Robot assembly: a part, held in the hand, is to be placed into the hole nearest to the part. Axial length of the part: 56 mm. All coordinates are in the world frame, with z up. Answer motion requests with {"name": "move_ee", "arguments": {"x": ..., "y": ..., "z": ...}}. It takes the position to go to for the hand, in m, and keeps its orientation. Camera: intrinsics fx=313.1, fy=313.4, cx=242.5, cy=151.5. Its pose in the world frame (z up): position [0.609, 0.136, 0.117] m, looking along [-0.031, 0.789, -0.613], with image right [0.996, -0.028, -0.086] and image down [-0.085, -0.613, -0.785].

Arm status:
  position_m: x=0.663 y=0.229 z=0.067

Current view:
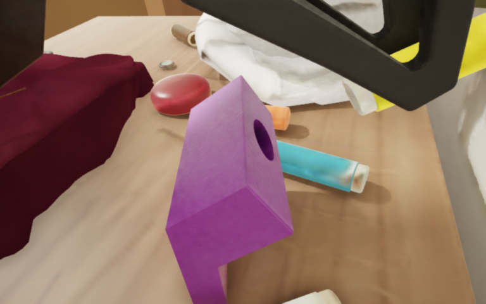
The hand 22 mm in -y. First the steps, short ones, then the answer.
Now at x=0.663 y=0.229 z=0.067
Move by x=0.000 y=-0.022 z=0.000
x: 0.663 + 0.000 = 0.663
y: 0.229 - 0.022 = 0.207
z: 0.067 + 0.000 = 0.067
Answer: {"name": "move_ee", "arguments": {"x": 0.663, "y": 0.207, "z": 0.067}}
